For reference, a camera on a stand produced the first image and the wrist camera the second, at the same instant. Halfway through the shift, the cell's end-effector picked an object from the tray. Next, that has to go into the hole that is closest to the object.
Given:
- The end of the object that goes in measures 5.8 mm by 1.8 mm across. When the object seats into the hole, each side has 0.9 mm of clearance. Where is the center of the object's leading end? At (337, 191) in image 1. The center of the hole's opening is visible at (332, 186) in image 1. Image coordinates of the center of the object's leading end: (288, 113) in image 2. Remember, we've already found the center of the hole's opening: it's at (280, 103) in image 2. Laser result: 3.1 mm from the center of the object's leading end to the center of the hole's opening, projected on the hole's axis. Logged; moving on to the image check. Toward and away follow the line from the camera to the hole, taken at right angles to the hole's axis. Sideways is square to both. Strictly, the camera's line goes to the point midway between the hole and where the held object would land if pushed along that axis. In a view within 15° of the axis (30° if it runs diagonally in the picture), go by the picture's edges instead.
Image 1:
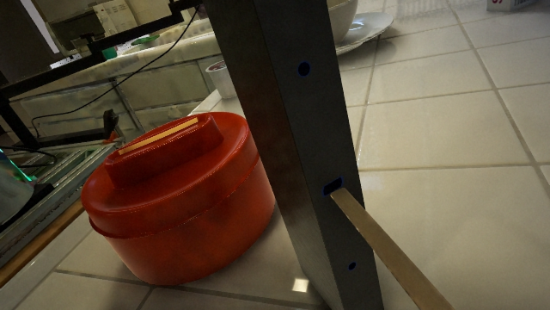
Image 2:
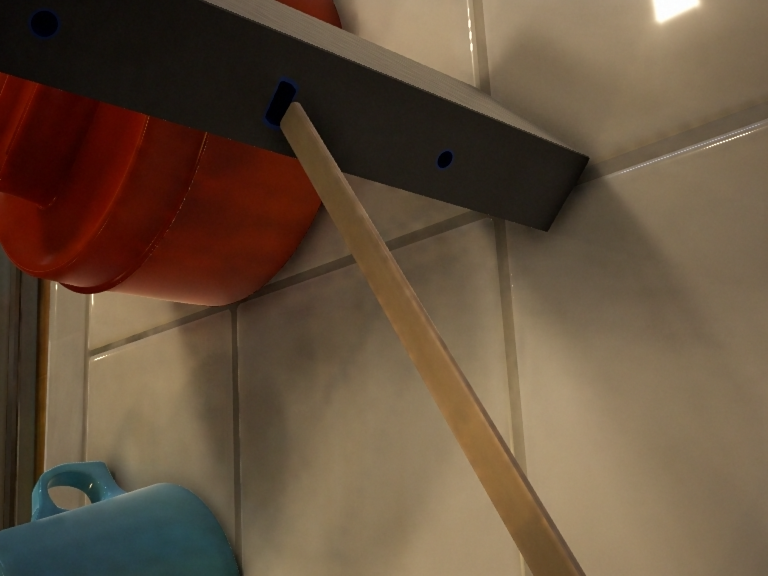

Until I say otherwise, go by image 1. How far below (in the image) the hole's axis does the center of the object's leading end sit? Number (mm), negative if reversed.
0.4
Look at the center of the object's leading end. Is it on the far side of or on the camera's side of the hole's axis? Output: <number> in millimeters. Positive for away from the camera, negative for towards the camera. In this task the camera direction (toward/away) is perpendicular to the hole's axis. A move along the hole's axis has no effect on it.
-0.1
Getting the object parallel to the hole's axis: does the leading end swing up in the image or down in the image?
down
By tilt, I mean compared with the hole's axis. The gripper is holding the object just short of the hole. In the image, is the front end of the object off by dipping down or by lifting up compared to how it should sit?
up
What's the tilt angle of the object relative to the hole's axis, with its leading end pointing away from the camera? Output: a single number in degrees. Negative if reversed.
8.5
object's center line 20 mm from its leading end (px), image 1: (367, 229)
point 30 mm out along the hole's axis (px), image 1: (402, 238)
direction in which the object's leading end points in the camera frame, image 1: [-0.23, -0.41, 0.88]
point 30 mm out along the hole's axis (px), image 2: (374, 182)
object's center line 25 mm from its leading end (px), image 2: (344, 208)
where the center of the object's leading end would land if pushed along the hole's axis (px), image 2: (280, 106)
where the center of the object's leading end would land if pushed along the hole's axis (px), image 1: (331, 187)
